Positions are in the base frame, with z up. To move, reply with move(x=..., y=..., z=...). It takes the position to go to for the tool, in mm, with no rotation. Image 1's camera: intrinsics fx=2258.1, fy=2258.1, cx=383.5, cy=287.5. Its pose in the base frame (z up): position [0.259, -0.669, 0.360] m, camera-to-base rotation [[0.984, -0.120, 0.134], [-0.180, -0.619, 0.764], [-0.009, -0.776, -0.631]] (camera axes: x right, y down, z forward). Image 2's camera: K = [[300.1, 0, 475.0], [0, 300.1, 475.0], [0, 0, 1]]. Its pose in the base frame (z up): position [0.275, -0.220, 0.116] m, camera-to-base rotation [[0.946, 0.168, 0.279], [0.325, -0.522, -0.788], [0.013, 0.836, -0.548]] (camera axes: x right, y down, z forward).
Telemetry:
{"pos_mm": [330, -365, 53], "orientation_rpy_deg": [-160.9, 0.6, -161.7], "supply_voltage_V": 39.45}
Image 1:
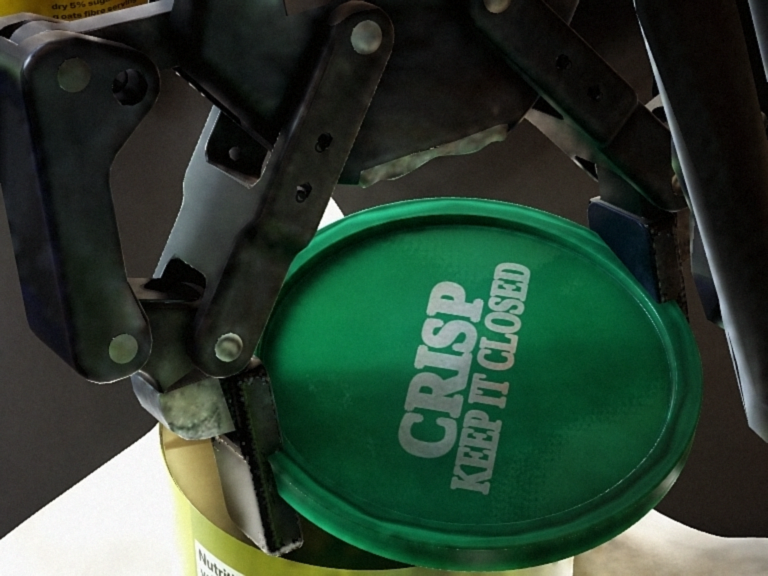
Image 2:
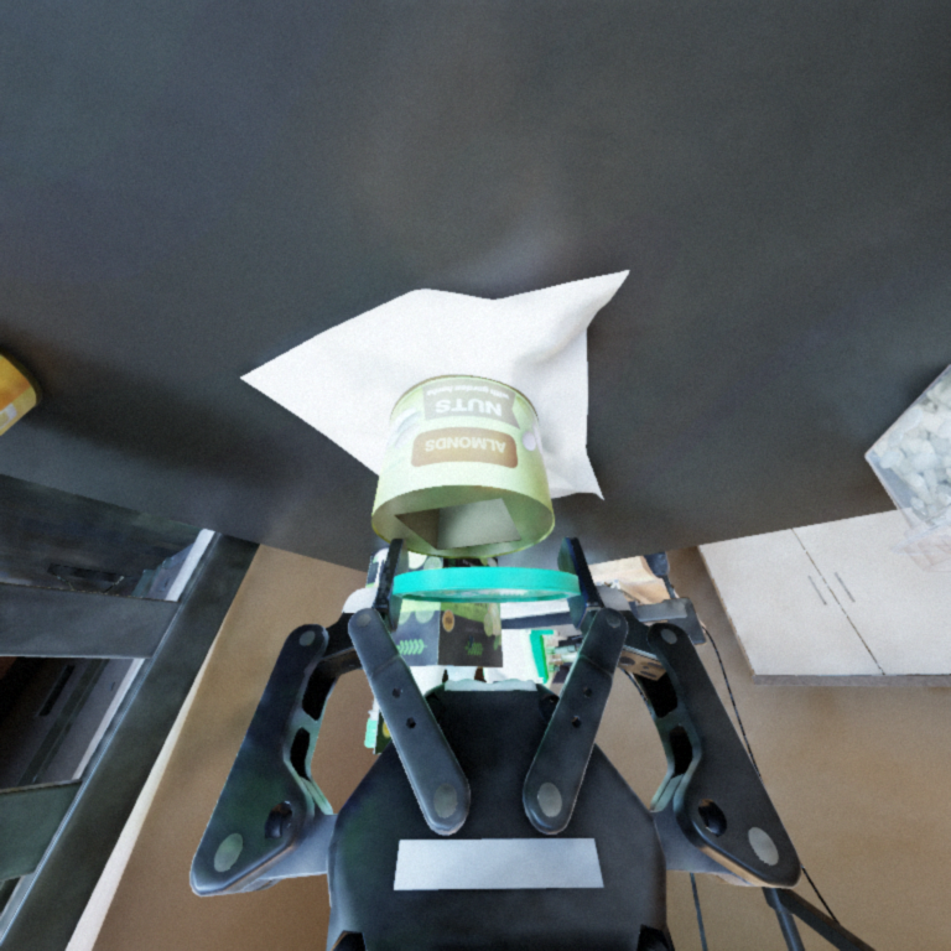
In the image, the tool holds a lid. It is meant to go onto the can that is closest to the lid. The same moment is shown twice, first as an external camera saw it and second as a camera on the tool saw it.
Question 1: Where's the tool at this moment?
[330, -365, 53]

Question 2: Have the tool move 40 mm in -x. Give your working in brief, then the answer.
Now at [330, -365, 53]
Move by [-40, 0, 0]
x: 330 - 40 = 290
y: -365 + 0 = -365
z: 53 + 0 = 53
Answer: move(x=290, y=-365, z=53)
